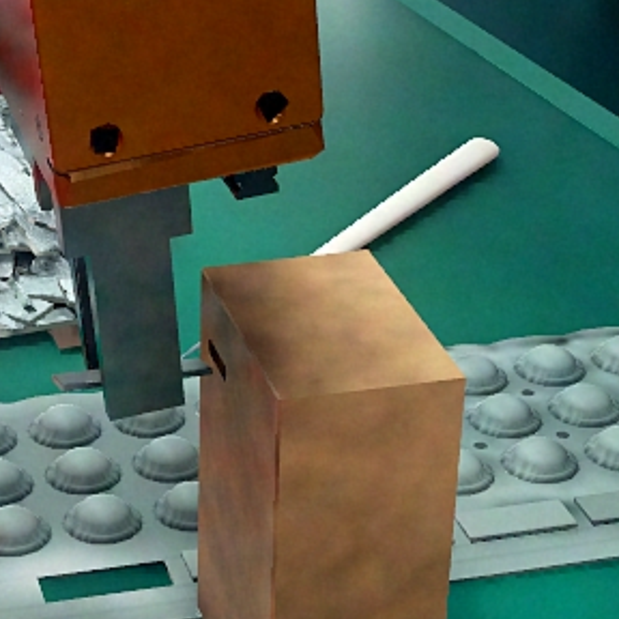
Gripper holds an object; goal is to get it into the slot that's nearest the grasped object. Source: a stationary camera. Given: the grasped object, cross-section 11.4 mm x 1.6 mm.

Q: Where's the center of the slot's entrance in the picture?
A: (217, 359)
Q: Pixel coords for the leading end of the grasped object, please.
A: (205, 366)
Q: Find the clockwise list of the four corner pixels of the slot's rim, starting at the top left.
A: (209, 337), (226, 367), (225, 383), (209, 352)
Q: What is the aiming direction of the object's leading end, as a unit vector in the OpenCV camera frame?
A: [0.98, -0.11, 0.18]
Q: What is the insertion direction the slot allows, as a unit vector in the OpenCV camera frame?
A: [0.98, -0.11, 0.17]
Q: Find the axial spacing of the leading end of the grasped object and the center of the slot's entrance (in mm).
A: 2.6
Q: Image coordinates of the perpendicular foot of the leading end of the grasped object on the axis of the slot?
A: (205, 361)
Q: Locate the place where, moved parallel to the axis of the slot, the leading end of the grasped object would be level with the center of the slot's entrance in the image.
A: (217, 364)
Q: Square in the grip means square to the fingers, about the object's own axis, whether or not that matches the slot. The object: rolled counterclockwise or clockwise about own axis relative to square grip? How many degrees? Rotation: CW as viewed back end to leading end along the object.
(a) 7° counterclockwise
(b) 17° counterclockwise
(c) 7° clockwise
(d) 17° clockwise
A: b
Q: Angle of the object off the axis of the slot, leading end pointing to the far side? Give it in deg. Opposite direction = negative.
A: 1
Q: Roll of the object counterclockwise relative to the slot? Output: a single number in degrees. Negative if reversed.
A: 17
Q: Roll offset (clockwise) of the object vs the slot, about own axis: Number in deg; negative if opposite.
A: -17
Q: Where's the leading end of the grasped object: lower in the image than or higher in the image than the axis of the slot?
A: lower
